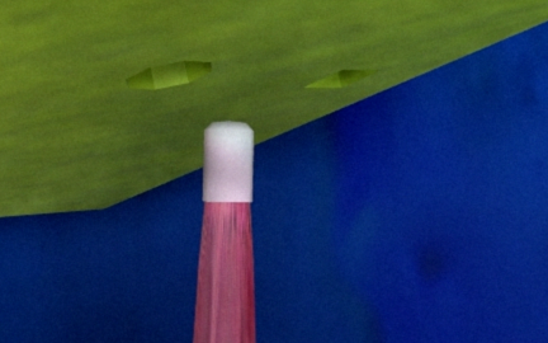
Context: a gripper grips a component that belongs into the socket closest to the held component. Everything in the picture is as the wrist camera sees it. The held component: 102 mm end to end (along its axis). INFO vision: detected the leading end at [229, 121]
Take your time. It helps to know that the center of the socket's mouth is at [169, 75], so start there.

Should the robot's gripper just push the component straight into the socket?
No. Swing the component's rear end 12.9° right and 9.7° toward the camera, pivoting on its leading end. Move the component 5.2 mm left and 2.1 mm away from the camera. Then push it straight in.

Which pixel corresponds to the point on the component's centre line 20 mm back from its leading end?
[224, 315]

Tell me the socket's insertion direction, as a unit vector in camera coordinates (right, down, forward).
[-0.19, -0.96, 0.18]

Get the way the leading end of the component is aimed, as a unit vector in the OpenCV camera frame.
[0.02, -1.00, 0.01]

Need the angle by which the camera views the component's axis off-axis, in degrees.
87.3°

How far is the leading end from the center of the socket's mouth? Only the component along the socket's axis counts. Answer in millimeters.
6.6 mm

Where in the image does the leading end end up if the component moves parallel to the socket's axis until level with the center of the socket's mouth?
[216, 60]
